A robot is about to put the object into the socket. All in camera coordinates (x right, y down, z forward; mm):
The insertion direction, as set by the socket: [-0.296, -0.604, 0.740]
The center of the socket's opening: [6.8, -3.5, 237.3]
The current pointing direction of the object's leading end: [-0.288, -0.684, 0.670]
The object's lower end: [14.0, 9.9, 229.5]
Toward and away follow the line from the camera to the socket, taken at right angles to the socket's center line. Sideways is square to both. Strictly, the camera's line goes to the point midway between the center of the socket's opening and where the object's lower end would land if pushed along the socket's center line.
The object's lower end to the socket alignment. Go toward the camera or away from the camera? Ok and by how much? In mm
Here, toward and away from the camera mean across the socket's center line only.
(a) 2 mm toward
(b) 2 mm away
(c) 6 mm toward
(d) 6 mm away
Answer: c

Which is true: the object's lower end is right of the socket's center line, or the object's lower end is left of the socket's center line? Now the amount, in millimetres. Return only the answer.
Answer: 0 mm

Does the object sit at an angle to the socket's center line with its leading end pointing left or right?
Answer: Right

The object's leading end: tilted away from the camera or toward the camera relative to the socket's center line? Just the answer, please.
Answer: Toward
